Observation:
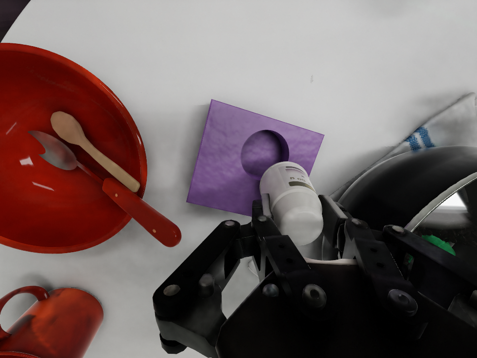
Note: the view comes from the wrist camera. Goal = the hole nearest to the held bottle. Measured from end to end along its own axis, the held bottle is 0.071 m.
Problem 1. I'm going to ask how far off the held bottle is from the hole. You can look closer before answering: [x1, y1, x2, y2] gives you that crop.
[200, 90, 350, 240]
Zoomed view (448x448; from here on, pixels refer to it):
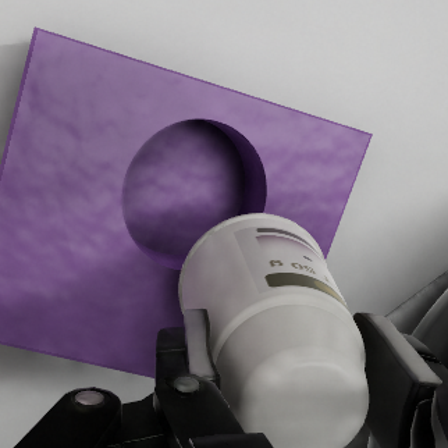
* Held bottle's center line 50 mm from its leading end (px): (282, 364)
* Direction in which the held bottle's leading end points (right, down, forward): [0.06, -0.35, 0.94]
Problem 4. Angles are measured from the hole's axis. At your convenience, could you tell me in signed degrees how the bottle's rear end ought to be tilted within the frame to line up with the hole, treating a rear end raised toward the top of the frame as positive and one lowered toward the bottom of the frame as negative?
+5.2°
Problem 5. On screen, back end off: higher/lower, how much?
Lower, 5.2°
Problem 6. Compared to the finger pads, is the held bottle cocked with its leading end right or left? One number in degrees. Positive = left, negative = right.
0.2
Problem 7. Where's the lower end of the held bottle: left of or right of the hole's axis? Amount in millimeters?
Right, 15.6 mm
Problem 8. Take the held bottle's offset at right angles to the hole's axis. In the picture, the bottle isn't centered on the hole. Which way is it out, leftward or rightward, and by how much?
Rightward, 15.6 mm
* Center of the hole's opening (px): (195, 197)
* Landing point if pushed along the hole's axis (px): (238, 273)
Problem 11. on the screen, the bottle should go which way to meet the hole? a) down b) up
b
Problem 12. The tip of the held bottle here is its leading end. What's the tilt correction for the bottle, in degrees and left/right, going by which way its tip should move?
9.7° left
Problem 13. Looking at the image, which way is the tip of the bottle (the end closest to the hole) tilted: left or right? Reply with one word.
right
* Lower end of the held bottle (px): (251, 284)
